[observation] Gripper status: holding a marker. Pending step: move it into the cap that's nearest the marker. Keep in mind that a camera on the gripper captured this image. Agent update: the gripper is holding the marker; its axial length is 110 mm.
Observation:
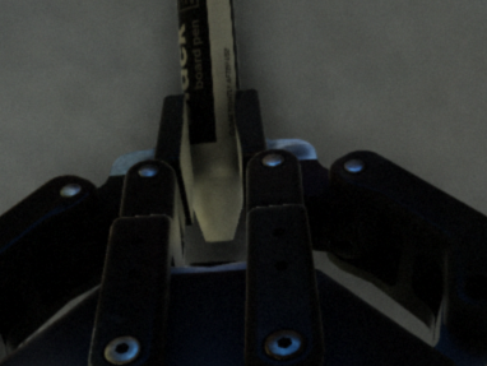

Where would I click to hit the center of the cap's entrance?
[213, 263]
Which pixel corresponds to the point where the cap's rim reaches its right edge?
[238, 262]
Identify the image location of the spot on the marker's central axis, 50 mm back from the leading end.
[210, 73]
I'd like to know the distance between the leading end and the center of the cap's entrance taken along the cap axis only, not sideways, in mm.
6.8 mm
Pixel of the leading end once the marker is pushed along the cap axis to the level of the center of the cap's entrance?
[220, 263]
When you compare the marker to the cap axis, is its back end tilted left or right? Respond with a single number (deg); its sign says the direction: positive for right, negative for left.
0
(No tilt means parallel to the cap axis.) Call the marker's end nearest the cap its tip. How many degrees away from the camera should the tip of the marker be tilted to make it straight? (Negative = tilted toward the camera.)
-8°
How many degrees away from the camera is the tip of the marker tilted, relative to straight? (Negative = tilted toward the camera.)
8°
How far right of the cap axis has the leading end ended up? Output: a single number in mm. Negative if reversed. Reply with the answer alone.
1.9
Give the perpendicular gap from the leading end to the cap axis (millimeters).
2.8 mm
